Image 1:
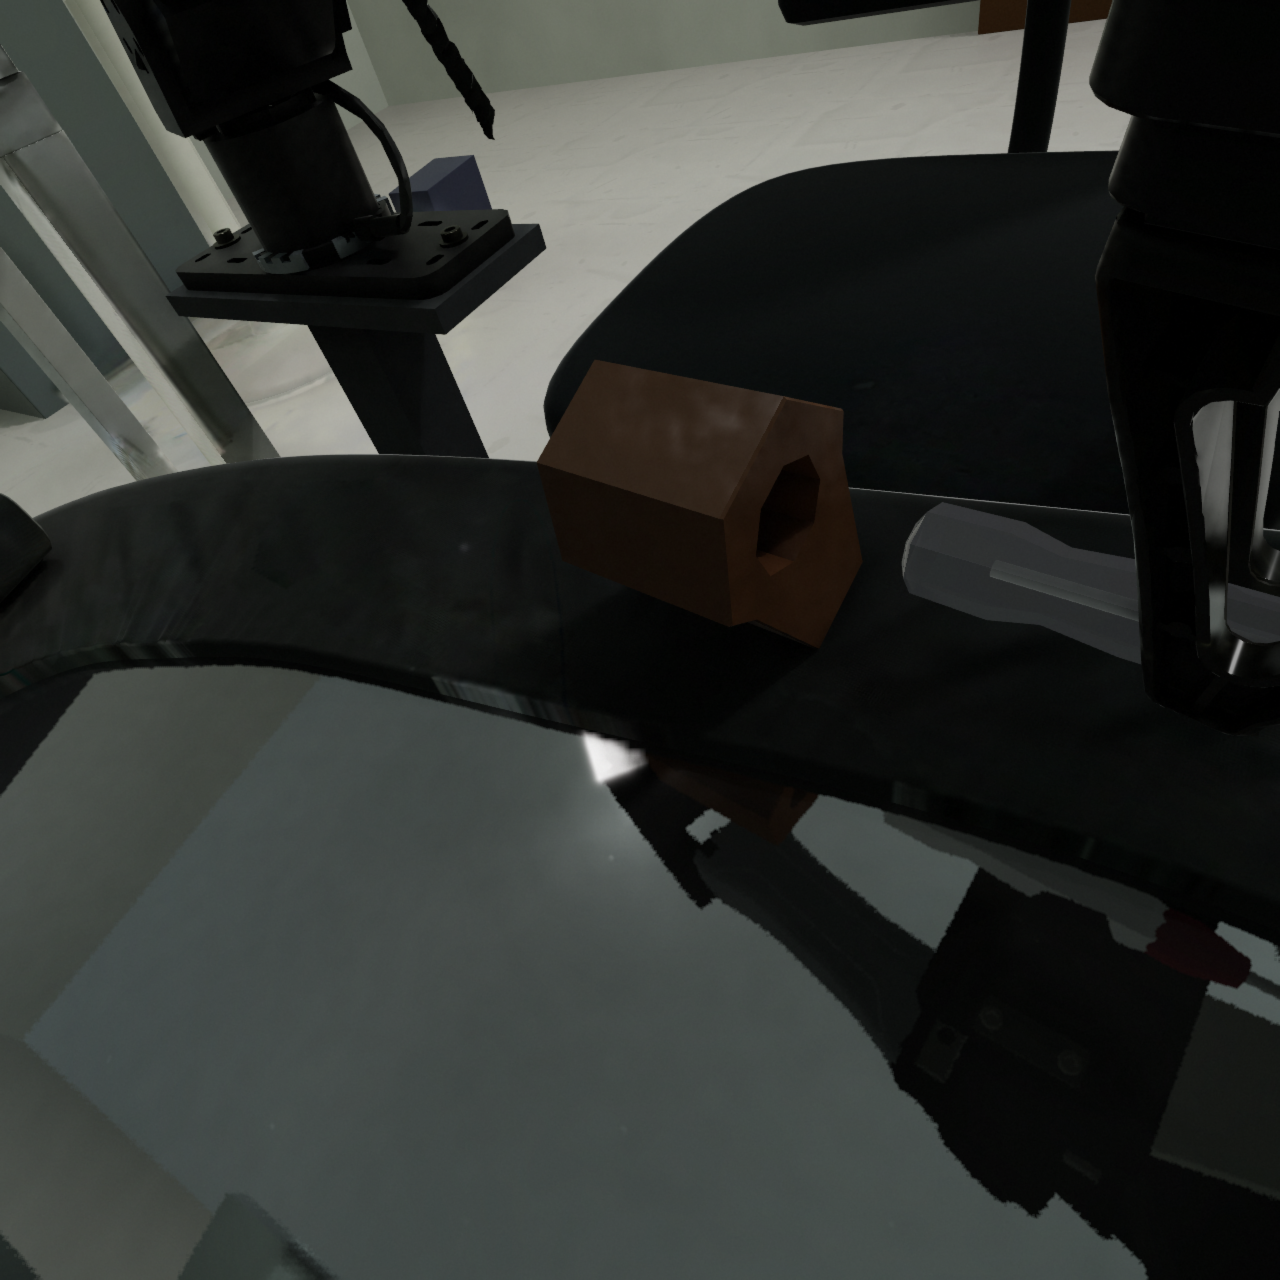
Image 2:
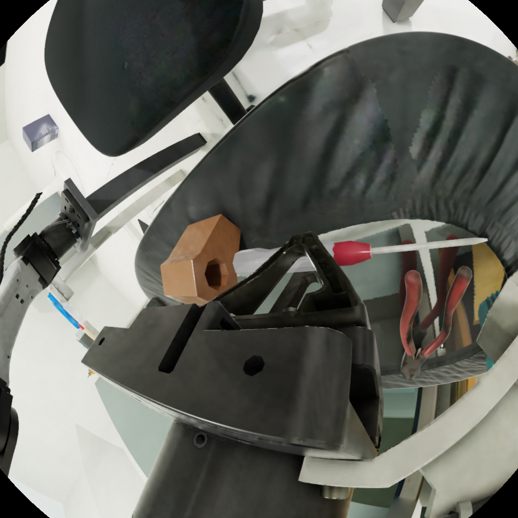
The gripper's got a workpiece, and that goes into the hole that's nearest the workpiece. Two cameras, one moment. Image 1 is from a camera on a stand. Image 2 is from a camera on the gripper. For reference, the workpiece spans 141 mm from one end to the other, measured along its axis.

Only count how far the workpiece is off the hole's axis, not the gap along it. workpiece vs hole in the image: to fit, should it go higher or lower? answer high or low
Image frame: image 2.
low
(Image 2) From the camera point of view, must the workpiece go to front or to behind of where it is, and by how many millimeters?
To behind, 0.8 mm
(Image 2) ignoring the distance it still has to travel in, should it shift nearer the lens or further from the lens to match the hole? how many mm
further from the lens, 0.8 mm
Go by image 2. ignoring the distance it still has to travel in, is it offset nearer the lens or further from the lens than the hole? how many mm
nearer the lens, 0.8 mm
